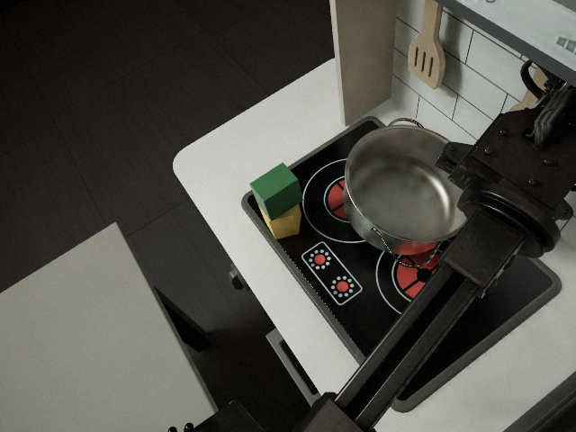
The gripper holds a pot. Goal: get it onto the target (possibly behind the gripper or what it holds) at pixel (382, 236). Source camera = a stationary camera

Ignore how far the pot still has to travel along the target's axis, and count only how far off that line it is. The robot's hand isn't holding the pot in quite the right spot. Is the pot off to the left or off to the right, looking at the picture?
It's off to the right.
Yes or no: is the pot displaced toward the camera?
No
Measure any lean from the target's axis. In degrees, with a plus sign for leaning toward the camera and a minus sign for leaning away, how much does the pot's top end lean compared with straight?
+2°
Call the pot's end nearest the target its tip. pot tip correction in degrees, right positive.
14
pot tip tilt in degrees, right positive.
-14
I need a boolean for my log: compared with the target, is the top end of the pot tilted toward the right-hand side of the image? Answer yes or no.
yes
